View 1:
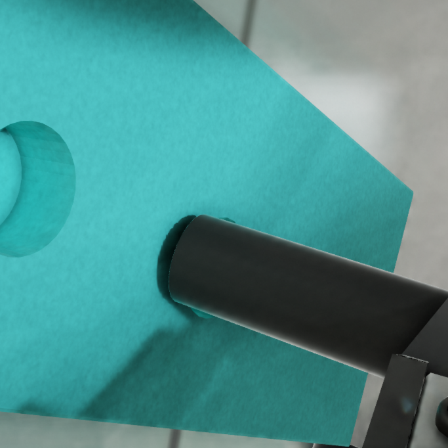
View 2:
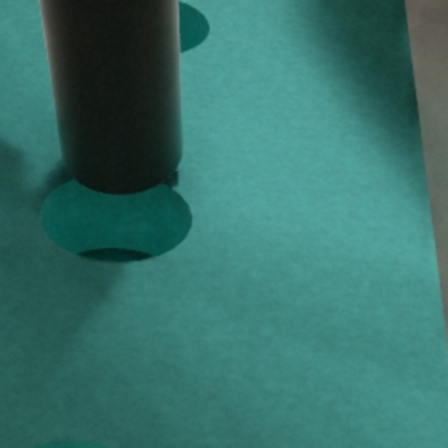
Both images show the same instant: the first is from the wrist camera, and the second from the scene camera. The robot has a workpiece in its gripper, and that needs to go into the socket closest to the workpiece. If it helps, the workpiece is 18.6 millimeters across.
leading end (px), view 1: [191, 258]
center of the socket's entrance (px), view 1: [216, 267]
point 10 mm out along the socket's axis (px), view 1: [254, 277]
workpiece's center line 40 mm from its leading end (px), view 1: [381, 322]
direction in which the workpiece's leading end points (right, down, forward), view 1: [-0.88, -0.26, 0.40]
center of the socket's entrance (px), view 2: [116, 215]
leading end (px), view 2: [122, 149]
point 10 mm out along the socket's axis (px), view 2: [117, 158]
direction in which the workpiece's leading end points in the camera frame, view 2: [0.01, 0.55, 0.83]
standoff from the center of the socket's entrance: 2.7 mm
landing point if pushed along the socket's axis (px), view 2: [121, 164]
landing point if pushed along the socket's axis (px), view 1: [181, 255]
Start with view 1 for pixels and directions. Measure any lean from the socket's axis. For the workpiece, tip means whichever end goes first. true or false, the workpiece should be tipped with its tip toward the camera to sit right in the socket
false
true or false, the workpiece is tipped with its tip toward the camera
true
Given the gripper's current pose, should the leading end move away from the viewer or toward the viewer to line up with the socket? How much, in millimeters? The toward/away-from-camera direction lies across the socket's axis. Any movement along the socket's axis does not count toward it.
away, 13.5 mm
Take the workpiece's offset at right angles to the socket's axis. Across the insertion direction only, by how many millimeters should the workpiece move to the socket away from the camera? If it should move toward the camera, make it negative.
+13.5 mm
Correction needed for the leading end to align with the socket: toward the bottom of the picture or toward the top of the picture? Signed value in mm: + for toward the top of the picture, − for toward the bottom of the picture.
-0.8
